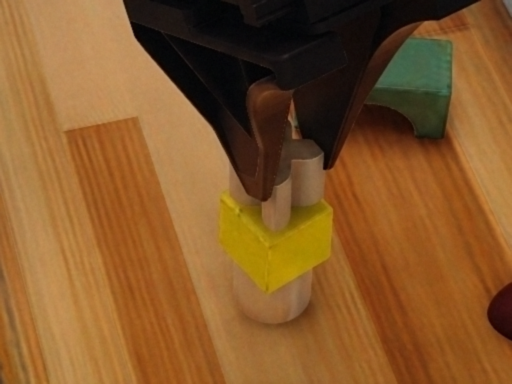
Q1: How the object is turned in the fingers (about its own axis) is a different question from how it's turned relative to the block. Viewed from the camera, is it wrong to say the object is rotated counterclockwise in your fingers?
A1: No

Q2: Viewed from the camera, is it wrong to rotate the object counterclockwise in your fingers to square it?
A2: Yes

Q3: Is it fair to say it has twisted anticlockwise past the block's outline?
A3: Yes

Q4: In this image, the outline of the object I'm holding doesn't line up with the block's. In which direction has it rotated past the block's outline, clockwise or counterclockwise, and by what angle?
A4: Counterclockwise, 7.0°.

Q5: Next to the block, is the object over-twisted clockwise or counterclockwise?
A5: counterclockwise
